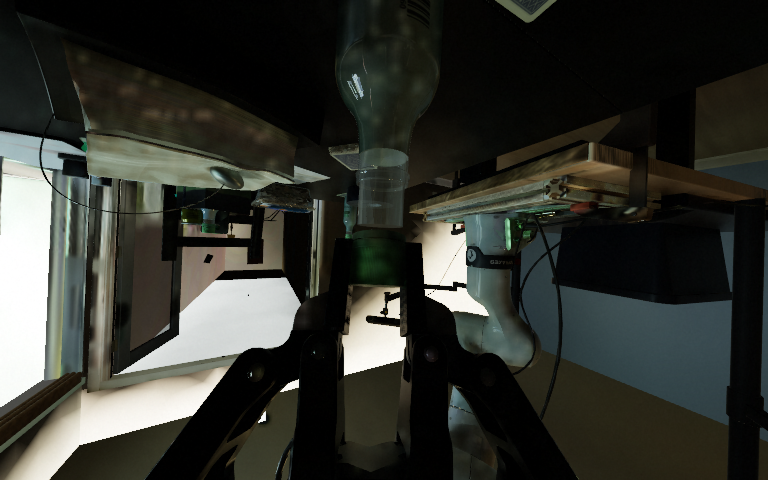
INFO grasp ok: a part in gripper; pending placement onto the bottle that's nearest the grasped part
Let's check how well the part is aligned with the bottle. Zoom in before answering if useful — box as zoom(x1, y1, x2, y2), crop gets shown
zoom(340, 200, 450, 310)
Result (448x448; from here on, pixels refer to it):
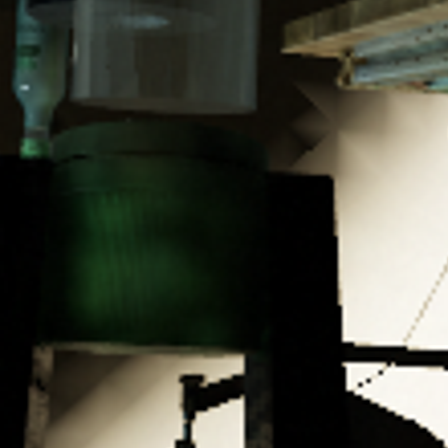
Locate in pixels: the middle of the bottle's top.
x=164, y=106
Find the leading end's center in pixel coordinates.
x=160, y=150
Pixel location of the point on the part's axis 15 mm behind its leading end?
x=153, y=281
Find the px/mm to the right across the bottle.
8.8
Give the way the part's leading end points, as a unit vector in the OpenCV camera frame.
[0.04, -0.97, 0.25]
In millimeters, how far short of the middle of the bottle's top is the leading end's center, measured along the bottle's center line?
5.0 mm
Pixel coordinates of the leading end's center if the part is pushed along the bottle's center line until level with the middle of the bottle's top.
x=162, y=107
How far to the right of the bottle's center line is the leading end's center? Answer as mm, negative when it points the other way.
-0.2
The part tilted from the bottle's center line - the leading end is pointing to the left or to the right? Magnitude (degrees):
0.1° right
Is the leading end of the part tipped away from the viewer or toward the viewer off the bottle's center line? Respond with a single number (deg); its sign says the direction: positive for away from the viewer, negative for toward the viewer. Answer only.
13.8
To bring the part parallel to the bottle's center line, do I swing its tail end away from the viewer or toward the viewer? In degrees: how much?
13.8° away
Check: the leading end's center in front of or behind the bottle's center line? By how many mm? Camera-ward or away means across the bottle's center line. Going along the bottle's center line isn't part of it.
Can't tell exactly from this view: probably between 14.0 mm in front and 12.0 mm behind. I'd look again from closer, or from another side.
